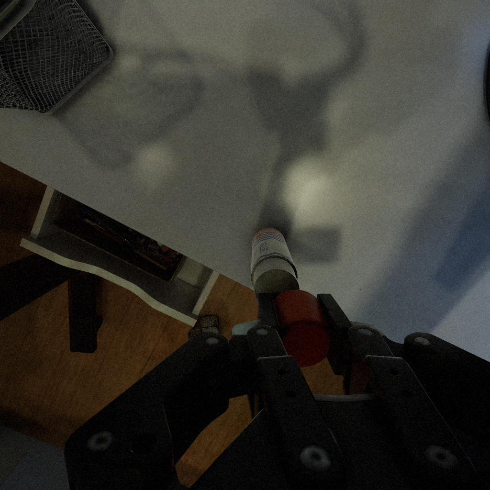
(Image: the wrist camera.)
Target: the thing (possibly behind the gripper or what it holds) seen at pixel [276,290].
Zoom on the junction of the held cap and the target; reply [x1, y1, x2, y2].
[230, 270, 350, 390]
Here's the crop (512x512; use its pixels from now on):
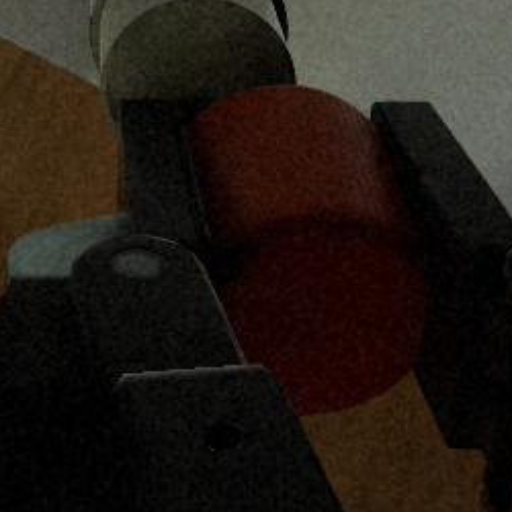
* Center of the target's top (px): (197, 89)
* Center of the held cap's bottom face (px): (274, 181)
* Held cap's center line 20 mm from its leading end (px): (305, 294)
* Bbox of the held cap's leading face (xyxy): [160, 83, 389, 271]
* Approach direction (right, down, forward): [0.03, -0.25, 0.97]
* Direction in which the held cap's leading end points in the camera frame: [-0.02, -0.41, 0.91]
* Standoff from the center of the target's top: 4.6 mm
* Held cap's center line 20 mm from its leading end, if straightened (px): (297, 267)
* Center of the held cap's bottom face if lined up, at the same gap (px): (200, 104)
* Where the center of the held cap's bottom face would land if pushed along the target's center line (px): (270, 163)
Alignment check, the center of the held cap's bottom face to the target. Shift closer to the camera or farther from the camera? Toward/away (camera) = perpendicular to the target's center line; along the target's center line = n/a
Closer
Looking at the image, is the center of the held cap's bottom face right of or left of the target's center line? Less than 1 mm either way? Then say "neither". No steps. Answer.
Right
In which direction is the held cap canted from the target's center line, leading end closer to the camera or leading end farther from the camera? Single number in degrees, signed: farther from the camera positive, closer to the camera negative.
-10.1
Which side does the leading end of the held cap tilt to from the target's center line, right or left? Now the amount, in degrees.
Left, 0.6°
